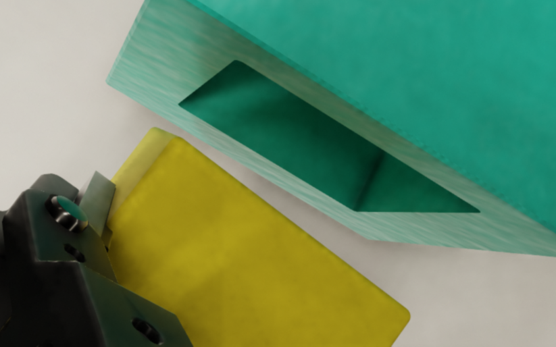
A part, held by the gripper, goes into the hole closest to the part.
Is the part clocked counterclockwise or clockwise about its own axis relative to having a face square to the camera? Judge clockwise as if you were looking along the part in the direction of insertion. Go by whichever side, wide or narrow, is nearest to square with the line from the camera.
Clockwise
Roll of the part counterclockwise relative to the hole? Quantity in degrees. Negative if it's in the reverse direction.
-1
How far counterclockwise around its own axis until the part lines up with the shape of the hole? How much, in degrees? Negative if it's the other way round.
1
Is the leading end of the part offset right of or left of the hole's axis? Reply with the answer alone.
Left
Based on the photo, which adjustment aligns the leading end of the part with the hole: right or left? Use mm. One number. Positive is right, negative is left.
2.6
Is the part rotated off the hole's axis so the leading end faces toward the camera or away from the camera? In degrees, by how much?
Toward, 7 deg
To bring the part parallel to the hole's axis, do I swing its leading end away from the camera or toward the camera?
Away
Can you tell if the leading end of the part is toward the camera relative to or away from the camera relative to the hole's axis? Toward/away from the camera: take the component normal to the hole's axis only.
Toward
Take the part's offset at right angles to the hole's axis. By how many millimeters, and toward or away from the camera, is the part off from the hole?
2.3 mm toward the camera.
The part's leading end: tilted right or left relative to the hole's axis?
Right
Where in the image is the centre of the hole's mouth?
(307,150)
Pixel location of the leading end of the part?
(264,205)
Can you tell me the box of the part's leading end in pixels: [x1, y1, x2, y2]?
[153, 123, 417, 316]
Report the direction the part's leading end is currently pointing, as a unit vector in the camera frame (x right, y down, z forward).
[0.60, -0.80, 0.08]
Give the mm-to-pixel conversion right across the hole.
5.0
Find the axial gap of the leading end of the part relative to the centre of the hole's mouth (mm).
14.1 mm
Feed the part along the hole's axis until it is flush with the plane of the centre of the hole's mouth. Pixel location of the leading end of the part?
(297,142)
